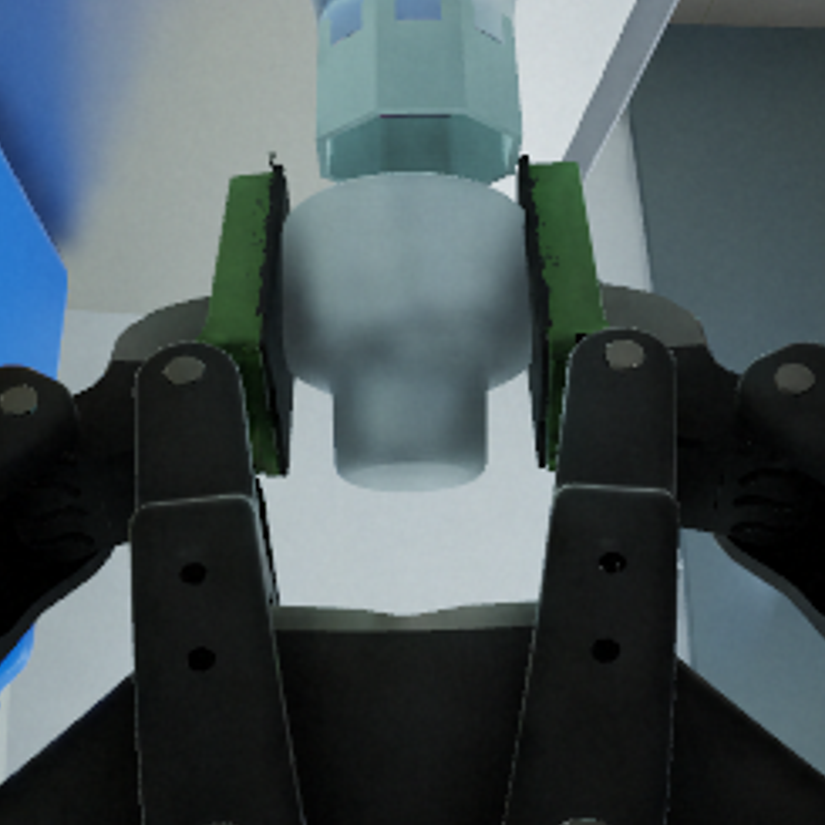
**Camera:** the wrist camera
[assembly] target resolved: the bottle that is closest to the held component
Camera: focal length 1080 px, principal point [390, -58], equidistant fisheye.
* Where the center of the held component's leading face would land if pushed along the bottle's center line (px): [405, 188]
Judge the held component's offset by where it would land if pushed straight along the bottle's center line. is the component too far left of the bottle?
yes
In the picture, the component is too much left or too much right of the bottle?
Too much left
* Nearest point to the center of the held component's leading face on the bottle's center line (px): [419, 200]
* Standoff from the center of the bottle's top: 6 mm
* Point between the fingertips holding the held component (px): [406, 218]
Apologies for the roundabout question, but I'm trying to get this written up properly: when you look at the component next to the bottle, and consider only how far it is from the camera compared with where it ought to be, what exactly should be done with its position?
Move it closer to the camera
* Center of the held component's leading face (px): [406, 229]
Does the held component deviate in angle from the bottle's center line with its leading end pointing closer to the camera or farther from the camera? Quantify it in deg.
4° farther
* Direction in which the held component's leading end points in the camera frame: [-0.01, -0.74, 0.67]
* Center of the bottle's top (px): [418, 158]
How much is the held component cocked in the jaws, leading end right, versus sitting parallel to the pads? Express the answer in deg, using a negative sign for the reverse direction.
0
